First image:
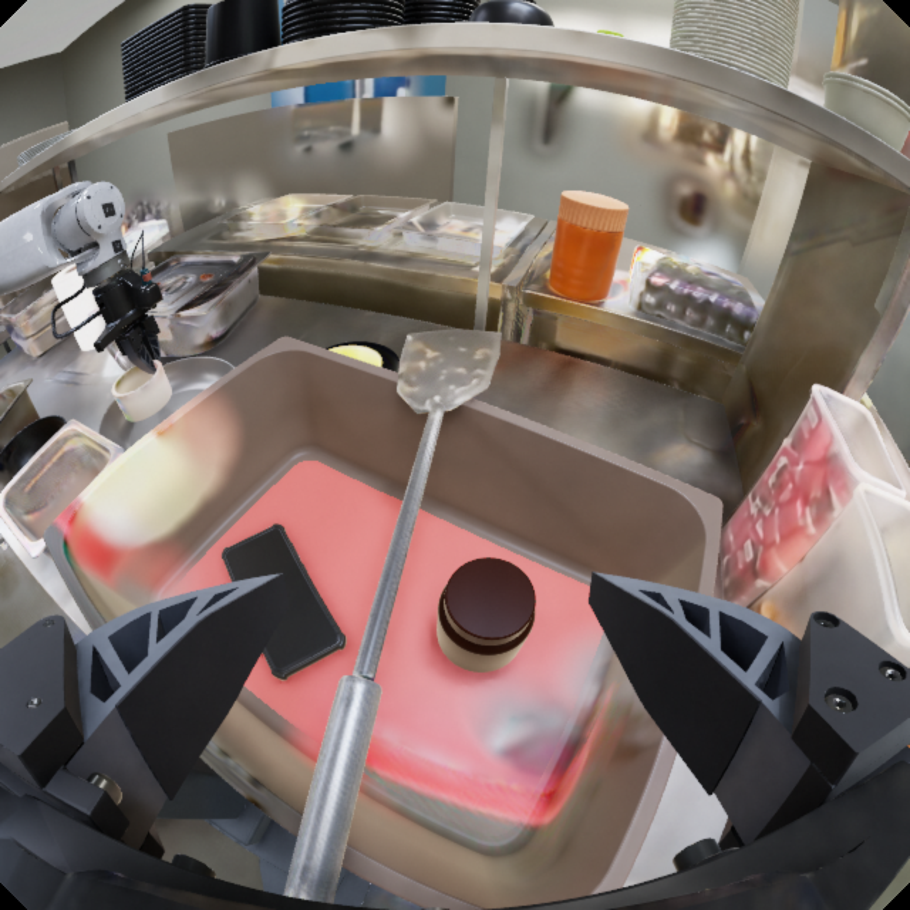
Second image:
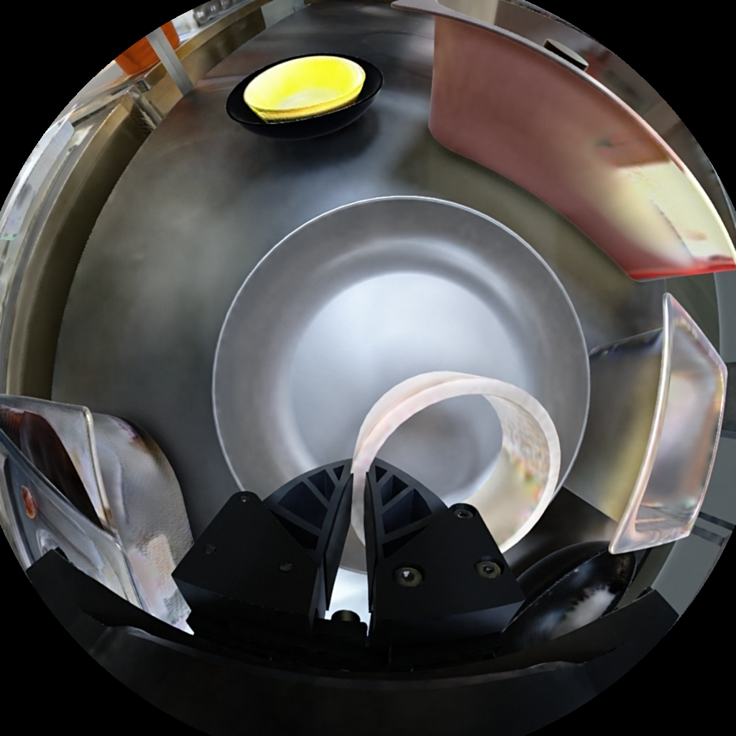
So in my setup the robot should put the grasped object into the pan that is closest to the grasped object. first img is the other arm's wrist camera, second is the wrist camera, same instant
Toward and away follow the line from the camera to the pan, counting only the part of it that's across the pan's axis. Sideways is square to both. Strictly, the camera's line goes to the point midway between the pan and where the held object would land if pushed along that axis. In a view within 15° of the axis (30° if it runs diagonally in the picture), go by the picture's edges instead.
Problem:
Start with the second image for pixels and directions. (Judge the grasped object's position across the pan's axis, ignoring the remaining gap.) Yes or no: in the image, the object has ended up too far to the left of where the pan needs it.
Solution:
No
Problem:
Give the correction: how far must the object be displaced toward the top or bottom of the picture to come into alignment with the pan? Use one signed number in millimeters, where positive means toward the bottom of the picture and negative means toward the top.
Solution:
-31 mm
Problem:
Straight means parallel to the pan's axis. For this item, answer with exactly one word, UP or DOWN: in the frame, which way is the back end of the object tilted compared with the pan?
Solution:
DOWN
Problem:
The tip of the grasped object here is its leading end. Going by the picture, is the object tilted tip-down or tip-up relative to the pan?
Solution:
tip-up
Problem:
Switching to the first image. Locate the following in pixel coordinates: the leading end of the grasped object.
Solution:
(148, 402)
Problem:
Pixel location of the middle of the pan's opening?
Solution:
(166, 402)
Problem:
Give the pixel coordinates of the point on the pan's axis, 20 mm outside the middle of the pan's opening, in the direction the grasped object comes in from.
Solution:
(161, 392)
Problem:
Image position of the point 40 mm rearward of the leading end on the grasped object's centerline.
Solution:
(137, 381)
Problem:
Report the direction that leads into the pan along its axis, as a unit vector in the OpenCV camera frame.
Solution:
[-0.05, 0.70, 0.71]
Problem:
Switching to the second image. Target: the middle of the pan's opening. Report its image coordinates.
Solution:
(424, 394)
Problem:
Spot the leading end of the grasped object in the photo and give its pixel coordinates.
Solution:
(438, 452)
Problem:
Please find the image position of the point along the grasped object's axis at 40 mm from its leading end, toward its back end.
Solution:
(461, 483)
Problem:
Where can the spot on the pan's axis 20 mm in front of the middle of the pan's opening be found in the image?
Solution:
(433, 397)
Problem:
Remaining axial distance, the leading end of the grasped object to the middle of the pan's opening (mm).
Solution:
5 mm
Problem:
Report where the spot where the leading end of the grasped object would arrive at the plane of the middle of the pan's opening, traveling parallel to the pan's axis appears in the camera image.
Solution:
(436, 449)
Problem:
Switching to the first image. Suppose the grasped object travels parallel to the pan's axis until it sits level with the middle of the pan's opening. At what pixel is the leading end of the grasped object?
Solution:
(149, 405)
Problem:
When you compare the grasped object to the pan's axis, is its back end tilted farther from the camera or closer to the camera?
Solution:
farther
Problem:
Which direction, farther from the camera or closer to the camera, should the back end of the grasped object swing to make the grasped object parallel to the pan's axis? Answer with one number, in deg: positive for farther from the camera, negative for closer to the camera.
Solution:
-3
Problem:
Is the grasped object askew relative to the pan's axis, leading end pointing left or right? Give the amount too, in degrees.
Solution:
right, 2°
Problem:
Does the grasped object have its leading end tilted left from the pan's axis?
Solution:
no
